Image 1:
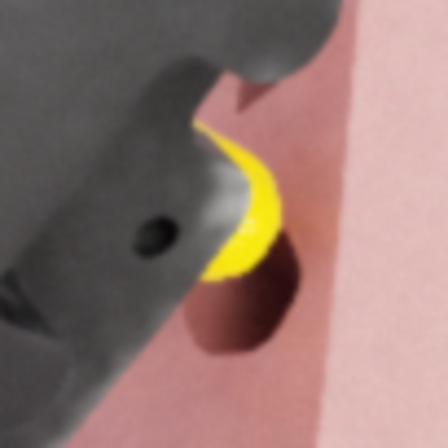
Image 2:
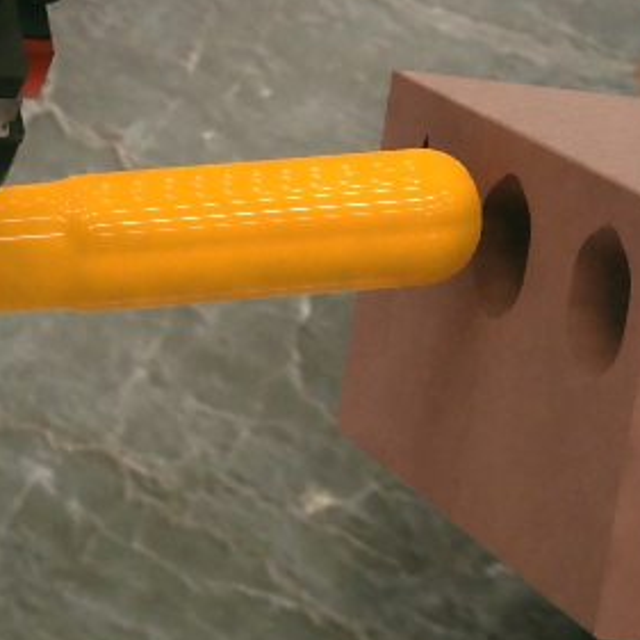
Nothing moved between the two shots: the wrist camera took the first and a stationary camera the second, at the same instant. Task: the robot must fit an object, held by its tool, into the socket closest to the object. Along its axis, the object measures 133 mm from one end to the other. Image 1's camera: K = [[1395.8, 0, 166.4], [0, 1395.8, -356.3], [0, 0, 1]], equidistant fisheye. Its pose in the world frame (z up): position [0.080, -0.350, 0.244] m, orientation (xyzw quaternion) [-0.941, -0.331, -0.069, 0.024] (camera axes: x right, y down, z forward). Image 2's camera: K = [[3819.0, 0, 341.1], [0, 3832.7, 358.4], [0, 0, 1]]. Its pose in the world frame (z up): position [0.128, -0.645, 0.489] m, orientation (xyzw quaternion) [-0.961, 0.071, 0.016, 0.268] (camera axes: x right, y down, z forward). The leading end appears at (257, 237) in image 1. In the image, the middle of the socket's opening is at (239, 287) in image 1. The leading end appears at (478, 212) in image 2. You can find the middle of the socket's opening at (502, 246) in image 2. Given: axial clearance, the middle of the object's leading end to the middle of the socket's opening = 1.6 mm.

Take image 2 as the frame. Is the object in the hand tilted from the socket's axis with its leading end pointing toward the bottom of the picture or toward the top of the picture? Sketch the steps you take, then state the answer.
Leading end at (478, 212)
50 mm back along its center line: (80, 244)
If it were straight, that would be at (93, 171)
The difference has a component of 73.8 px toward the bottom of the picture
At about 8.26 px/mm, that's 73.8 / 8.26 = 8.9 mm
Its back end leans asin(8.9 / 50) = 10° that way, so its leading end points toward the top of the picture
Answer: Up

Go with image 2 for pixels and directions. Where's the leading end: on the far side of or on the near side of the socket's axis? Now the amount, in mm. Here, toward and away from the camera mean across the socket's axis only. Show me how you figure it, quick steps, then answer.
Image 2: leading end at (478, 212), socket at (502, 246)
Image 1: leading end at (257, 237), socket at (239, 287)
Let g be the gap along the axis, d the offset away from image 2's camera, and s the offset downward in image 2
s ≈ -4.0 mm
In image 2 it looks 3.4 mm out along the axis: 0.93 g + 0.37 d = 3.4
In image 1 it looks -6.5 mm across the axis (down is positive): -0.82 d + 0.57 s = -6.5
Solving: g = 1.6 mm, d = 5.1 mm
Answer: Far side, 5.1 mm

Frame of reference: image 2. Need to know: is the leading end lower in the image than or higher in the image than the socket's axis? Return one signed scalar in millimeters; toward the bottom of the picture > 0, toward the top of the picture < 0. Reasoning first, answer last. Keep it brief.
Leading end at (478, 212), socket at (502, 246)
Gap along the axis ≈ 1.6 mm
Pushed straight in, it lands at (489, 213)
Its miss has a component of 32.0 px toward the top of the picture
Scale that way ≈ 8.07 px/mm
Offset = 32.0 / 8.07 = 4.0 mm
Answer: -4.0

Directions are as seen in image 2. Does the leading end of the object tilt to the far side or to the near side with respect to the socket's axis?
Near side
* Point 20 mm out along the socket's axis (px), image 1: (131, 234)
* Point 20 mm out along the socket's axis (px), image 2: (350, 231)
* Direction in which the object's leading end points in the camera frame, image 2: [0.98, -0.09, 0.18]
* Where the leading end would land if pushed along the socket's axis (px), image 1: (265, 241)

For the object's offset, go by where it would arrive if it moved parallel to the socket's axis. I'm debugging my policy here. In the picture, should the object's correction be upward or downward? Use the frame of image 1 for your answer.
Downward
